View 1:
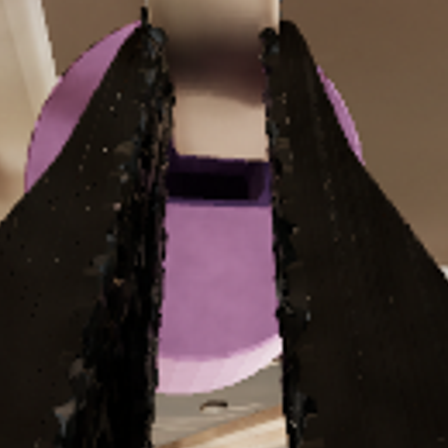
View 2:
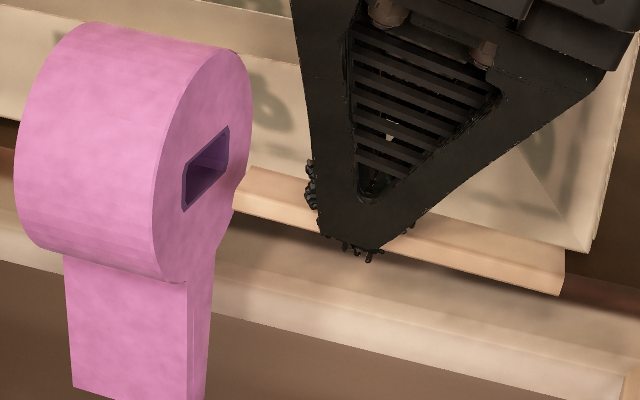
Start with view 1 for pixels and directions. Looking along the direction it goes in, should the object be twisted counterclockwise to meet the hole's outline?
Yes.
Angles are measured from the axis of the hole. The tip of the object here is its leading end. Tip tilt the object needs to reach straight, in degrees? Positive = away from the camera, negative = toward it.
+4°
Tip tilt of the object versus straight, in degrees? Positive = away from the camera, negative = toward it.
-4°
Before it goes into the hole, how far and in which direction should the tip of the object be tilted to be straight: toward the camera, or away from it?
4° away from the camera
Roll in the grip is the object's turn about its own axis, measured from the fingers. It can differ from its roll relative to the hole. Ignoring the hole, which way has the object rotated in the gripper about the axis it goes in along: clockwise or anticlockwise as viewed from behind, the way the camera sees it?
clockwise
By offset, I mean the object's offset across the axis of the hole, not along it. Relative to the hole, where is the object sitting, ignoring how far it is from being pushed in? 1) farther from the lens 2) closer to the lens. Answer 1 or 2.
1
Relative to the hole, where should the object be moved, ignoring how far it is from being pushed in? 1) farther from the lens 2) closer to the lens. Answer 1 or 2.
2
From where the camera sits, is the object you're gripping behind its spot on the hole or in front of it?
Behind
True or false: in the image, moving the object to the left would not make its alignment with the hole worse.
True
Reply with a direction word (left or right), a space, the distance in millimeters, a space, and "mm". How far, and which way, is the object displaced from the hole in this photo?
right 4.0 mm
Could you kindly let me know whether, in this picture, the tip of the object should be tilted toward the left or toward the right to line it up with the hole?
The tip should be tilted toward the left.
